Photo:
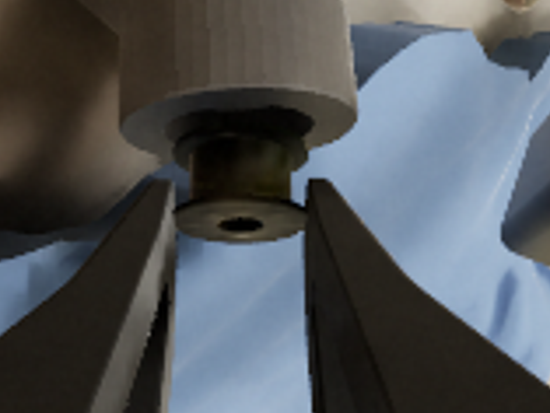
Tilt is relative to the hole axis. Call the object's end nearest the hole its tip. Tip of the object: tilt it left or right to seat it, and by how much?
Left by 3°

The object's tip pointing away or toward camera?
away

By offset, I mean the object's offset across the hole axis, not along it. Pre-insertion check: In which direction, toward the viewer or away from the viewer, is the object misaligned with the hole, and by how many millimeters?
Away from the viewer, 2.6 mm
